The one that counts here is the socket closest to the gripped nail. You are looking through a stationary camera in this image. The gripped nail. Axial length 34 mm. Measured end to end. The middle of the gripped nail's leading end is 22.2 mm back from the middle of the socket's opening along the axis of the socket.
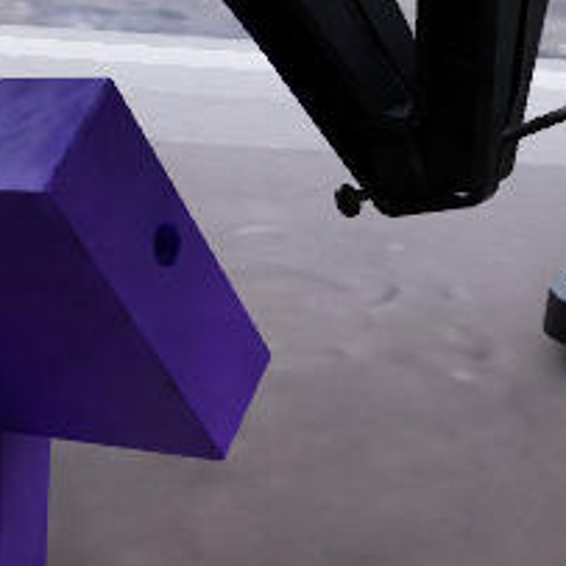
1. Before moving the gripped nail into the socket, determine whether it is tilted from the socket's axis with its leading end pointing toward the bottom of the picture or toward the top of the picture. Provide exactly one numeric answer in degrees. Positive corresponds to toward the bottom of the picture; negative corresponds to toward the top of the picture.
19

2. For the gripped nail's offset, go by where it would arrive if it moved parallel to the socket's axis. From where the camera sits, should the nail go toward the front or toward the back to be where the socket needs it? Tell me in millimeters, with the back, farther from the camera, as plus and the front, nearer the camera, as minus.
-5 mm

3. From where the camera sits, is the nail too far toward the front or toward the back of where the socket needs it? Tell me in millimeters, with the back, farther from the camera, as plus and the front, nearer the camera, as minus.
+5 mm

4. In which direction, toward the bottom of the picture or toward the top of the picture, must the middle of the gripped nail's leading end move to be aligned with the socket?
down

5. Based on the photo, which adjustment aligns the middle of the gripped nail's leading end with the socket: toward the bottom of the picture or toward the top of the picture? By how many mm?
down, 6 mm

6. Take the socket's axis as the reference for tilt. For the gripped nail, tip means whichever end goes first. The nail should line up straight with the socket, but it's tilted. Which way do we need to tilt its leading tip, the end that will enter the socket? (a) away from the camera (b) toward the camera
b
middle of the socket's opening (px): (167, 244)
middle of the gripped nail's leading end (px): (345, 201)
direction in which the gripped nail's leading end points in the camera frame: [-0.69, 0.21, 0.70]
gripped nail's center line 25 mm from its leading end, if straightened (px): (546, 208)
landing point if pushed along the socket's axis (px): (190, 196)
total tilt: 22 degrees
